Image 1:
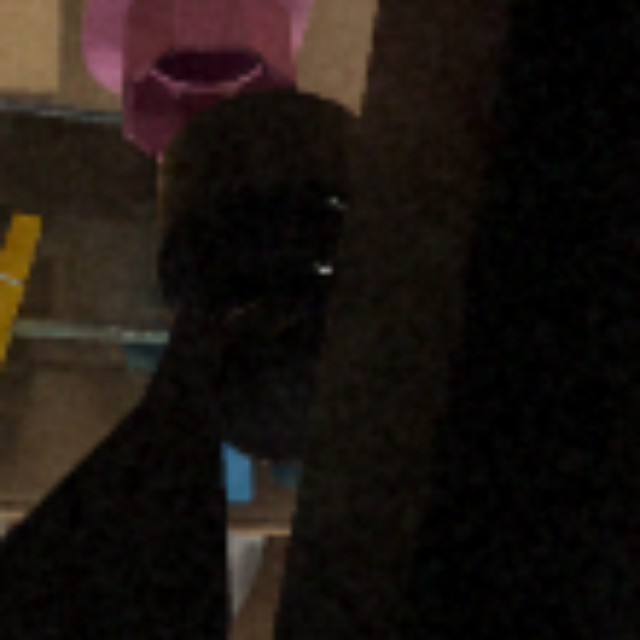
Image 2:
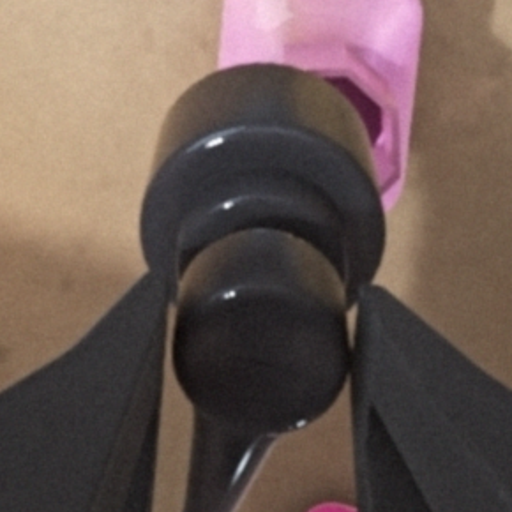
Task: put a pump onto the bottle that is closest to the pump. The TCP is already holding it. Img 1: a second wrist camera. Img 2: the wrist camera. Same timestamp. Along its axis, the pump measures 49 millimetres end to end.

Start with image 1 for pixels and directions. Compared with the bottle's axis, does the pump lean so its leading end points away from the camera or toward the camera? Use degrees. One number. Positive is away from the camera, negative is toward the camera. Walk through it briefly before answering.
Leading end at (272,182)
30 mm back along its center line: (285,314)
If it were straight, that would be at (284,333)
The difference has a component of 17.2 px toward the camera
At about 4.46 px/mm, that's 17.2 / 4.46 = 3.9 mm
Its rear end leans asin(3.9 / 30) = 7° that way, so its leading end points away from the camera
=> 7
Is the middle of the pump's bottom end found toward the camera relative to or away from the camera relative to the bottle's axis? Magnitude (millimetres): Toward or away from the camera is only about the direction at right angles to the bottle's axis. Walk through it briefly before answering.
Image 1: leading end at (272,182), bottle at (208,111)
Image 2: leading end at (262,164), bottle at (320,147)
Let g be the gap along the axis, d the offset away from image 1's camera, and s the offset to the right in image 1
s ≈ 9.4 mm
In image 1 it looks 11.4 mm out along the axis: 0.67 g + 0.74 d - 0.02 s = 11.4
In image 2 it looks 1.9 mm out along the axis: 0.33 g - 0.94 d + 0.04 s = 1.9
Solving: g = 13.8 mm, d = 3.2 mm
=> 3.2 mm away
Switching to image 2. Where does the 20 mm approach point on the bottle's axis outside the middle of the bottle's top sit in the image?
(324,190)
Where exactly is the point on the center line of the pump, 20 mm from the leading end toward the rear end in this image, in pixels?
(261,230)
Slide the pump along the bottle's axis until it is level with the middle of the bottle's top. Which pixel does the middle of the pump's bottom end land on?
(263,136)
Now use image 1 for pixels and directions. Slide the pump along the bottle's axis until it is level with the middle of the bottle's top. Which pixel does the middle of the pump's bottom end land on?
(267,122)
